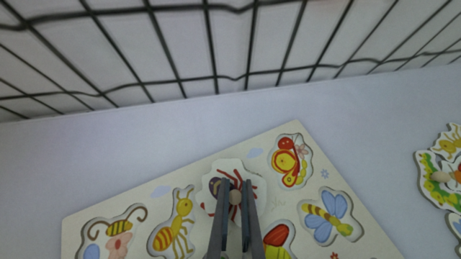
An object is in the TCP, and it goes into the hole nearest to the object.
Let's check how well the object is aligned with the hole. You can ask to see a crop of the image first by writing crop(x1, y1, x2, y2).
crop(190, 129, 320, 259)
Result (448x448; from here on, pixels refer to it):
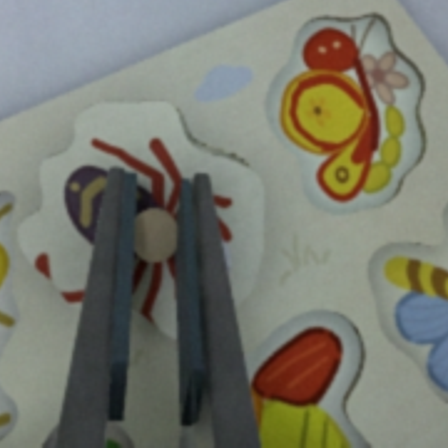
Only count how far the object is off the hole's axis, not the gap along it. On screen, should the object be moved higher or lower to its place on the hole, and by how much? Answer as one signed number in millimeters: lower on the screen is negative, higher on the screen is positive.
+7.4 mm
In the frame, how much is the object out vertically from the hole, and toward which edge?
7.4 mm, toward the bottom edge
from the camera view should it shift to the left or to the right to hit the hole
to the right
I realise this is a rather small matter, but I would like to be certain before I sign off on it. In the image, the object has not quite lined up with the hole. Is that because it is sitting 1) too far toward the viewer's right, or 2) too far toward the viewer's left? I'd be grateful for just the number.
2
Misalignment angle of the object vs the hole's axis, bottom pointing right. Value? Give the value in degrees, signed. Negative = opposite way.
-2
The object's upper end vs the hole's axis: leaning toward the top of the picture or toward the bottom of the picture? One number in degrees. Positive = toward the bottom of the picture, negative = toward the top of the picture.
20
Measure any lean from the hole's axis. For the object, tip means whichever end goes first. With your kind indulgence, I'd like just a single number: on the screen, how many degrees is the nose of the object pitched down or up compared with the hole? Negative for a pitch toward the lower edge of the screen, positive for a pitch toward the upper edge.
+20°
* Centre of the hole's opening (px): (158, 198)
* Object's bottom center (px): (143, 217)
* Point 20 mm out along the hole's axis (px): (159, 192)
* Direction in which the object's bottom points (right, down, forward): [-0.01, 0.09, 1.00]
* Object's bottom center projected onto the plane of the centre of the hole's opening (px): (144, 222)
